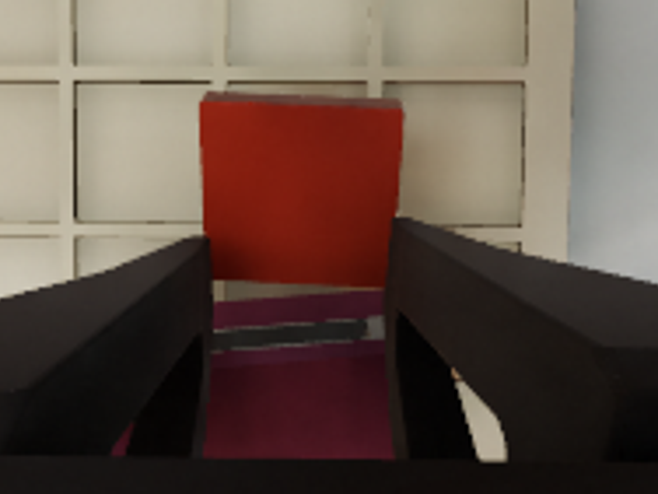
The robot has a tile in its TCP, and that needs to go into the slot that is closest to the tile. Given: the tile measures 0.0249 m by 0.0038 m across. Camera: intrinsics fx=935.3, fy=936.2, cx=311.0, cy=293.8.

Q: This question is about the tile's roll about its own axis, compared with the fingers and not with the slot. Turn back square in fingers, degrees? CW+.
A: -4°
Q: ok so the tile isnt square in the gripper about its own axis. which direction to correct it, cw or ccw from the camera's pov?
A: ccw
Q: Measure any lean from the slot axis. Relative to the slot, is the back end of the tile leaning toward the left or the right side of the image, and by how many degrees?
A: Toward the right side, 3 degrees
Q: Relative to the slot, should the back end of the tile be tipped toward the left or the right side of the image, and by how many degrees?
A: Toward the left side, 3 degrees
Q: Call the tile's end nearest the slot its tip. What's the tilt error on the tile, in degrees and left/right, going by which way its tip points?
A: 3° left
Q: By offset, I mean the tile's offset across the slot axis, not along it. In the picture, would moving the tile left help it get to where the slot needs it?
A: Yes
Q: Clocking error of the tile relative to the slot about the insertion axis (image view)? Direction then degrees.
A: CW 9 deg
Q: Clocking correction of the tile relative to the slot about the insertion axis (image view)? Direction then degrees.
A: CCW 9 deg
